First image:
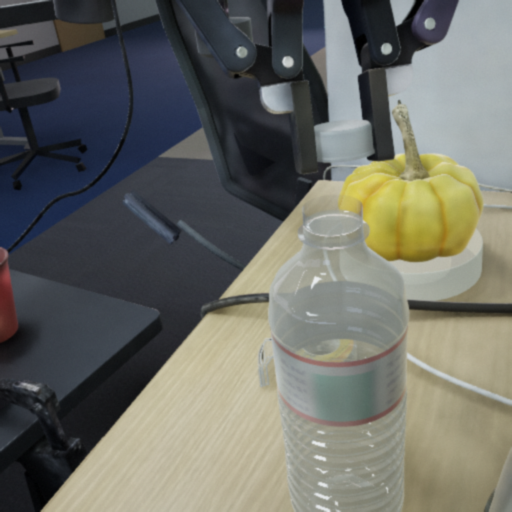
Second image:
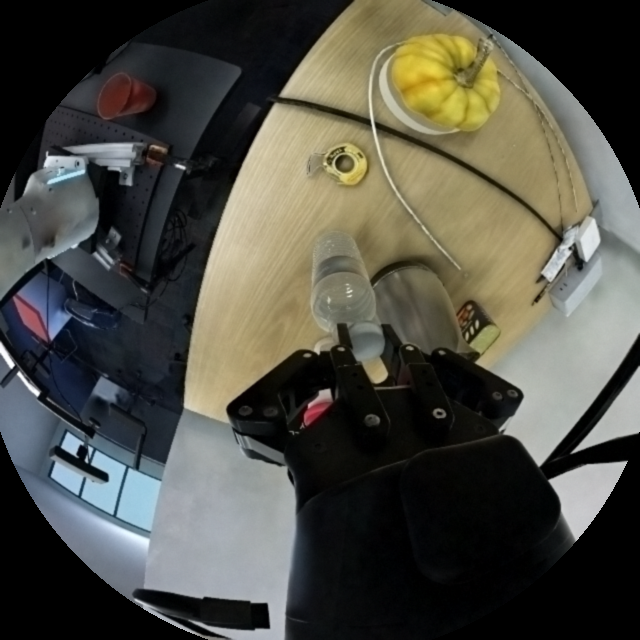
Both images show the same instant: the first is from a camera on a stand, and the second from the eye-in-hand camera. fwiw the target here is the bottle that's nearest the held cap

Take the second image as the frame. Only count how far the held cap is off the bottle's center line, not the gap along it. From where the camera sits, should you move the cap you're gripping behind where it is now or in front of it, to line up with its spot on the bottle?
Behind
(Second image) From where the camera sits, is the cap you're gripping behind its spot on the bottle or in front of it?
In front
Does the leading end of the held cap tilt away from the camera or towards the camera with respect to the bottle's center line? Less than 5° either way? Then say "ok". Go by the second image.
Away
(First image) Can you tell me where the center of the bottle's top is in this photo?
(332, 222)
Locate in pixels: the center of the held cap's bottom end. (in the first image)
(342, 153)
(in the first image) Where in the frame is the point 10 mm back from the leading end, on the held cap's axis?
(340, 130)
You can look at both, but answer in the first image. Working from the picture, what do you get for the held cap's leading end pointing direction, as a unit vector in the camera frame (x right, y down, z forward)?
[0.13, 0.92, 0.37]
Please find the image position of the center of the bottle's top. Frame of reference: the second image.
(347, 333)
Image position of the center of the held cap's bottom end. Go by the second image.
(364, 337)
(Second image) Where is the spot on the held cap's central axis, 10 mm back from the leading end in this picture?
(366, 345)
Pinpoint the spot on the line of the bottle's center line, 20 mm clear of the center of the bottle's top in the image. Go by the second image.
(349, 351)
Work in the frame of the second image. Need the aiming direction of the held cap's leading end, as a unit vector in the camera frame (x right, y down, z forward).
[0.02, -0.53, 0.85]
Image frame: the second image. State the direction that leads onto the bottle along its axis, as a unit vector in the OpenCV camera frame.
[0.00, -0.64, 0.77]
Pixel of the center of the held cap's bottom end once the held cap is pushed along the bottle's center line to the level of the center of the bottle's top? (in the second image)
(359, 316)
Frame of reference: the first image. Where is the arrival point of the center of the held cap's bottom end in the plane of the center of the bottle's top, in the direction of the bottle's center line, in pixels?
(343, 202)
